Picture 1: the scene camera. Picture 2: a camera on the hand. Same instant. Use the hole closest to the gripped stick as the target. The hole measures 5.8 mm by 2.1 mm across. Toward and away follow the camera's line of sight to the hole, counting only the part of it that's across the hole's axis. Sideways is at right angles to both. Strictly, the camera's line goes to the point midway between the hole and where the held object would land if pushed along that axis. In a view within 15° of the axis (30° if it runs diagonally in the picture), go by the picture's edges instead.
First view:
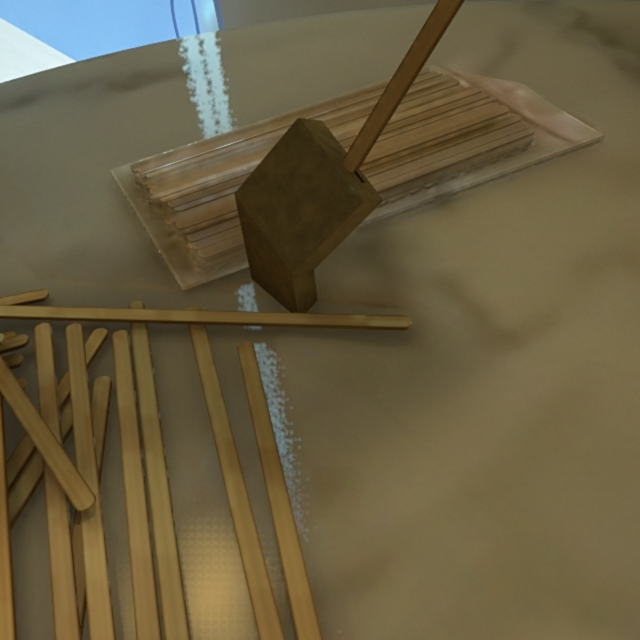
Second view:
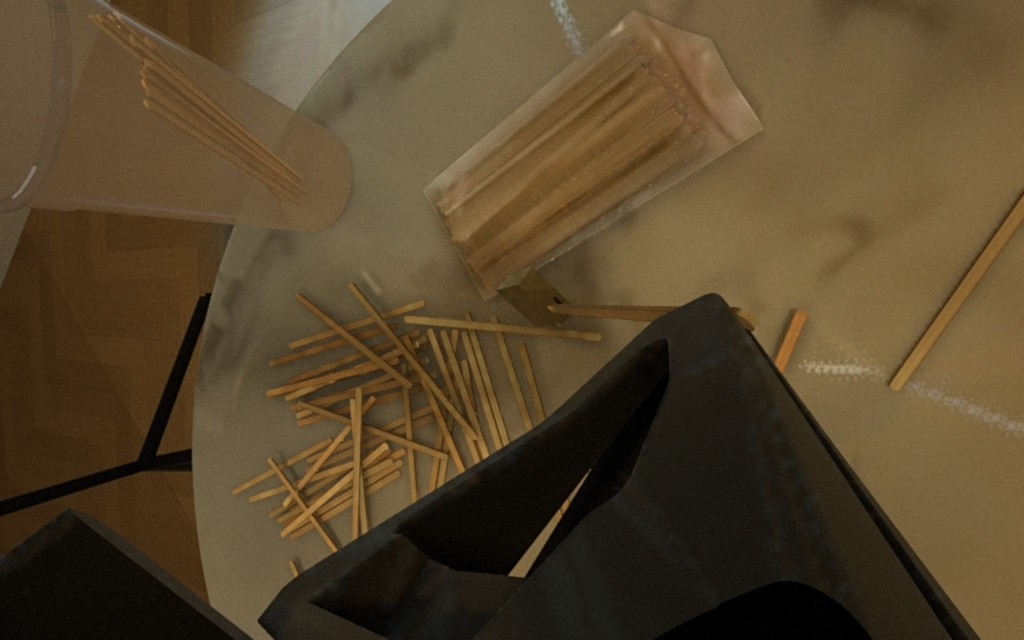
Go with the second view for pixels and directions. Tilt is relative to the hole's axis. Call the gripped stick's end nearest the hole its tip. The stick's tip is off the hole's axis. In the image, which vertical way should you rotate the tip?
Down
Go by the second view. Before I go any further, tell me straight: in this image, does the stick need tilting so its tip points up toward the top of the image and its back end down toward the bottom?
No
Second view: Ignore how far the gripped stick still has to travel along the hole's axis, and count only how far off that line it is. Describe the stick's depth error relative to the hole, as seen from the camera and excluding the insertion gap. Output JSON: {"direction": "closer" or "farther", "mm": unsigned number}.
{"direction": "closer", "mm": 4.9}
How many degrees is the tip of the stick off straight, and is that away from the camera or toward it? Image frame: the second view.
13°, away from the camera
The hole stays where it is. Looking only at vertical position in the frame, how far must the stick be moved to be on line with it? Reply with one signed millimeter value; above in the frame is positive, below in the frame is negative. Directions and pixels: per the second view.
+3.0 mm
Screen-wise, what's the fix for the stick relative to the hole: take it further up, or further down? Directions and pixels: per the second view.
Take it further up on the screen.
